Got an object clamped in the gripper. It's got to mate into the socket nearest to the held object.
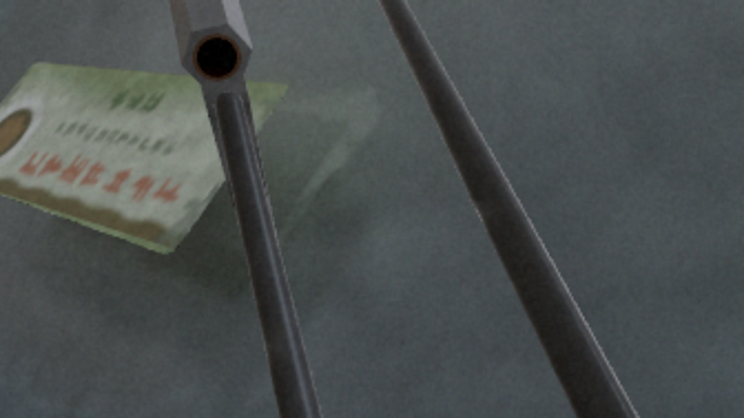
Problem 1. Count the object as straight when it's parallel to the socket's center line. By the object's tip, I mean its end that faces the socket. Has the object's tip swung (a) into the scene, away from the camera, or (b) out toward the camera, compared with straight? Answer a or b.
b
